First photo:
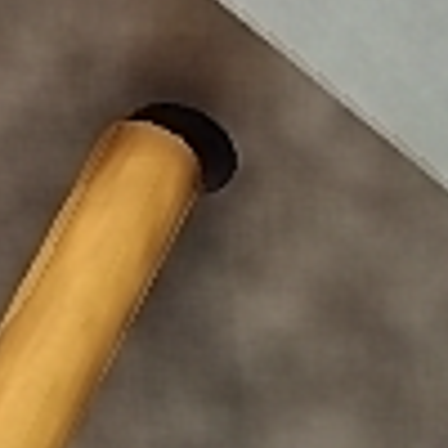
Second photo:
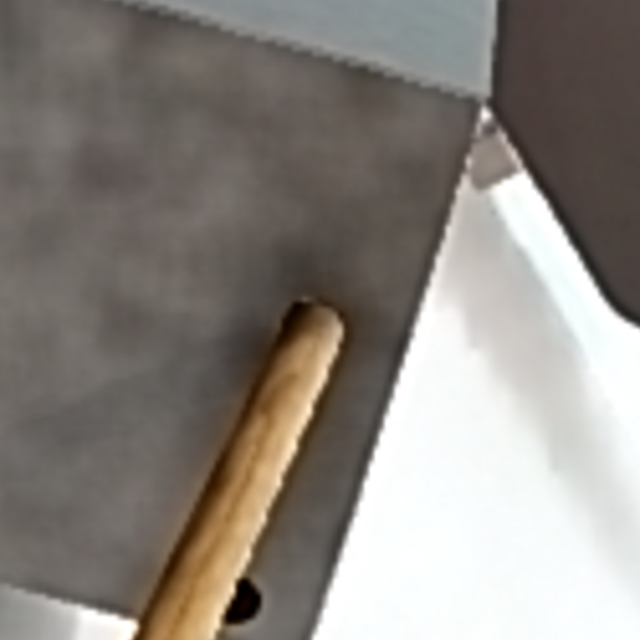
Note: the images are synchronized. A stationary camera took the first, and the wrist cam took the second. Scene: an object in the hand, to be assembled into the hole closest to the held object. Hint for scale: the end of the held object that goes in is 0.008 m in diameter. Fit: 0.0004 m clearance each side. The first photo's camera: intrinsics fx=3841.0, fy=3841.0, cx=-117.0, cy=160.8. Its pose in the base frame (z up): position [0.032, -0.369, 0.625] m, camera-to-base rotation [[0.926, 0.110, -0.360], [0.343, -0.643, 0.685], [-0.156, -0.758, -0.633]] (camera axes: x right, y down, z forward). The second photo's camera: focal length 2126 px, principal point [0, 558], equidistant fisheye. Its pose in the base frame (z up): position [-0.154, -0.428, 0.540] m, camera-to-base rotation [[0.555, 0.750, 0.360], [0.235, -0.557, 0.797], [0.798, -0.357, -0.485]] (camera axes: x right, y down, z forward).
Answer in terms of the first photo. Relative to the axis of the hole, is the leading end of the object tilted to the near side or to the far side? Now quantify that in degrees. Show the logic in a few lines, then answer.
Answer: Leading end at [156, 150]
20 mm back along its center line: [54, 345]
If it were straight, that would be at [71, 335]
The difference has a component of 16.2 px to the far side
At about 9.67 px/mm, that's 16.2 / 9.67 = 1.7 mm
Its rear end leans asin(1.7 / 20) = 5° that way, so its leading end points to the near side
So: near side, 5 degrees

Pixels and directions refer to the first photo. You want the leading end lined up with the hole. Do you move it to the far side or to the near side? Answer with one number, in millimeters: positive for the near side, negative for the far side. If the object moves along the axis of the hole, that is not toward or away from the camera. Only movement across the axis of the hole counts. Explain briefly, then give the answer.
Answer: The first photo: leading end at [156, 150], hole at [179, 149]
The second photo: leading end at [315, 324], hole at [313, 328]
Let g be the gap along the axis, d the offset away from the first photo's camera, and s the offset to the right in the first photo
s ≈ -1.5 mm
In the first photo it looks 0.7 mm out along the axis: 0.7 g + 0.71 d = 0.7
In the second photo it looks 0.2 mm across the axis (right is positive): -0.95 d + 0.3 s = 0.2
Solving: g = 1.7 mm, d = -0.7 mm
So: -0.7

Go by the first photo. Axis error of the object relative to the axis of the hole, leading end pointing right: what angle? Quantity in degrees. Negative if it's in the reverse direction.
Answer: 2
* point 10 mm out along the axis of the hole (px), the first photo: [138, 239]
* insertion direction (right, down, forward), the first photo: [0.34, -0.64, 0.69]
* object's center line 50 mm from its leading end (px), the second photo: [232, 508]
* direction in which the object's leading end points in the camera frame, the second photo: [0.32, -0.52, 0.79]
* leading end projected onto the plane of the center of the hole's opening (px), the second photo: [317, 318]
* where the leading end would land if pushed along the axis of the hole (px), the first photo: [163, 135]
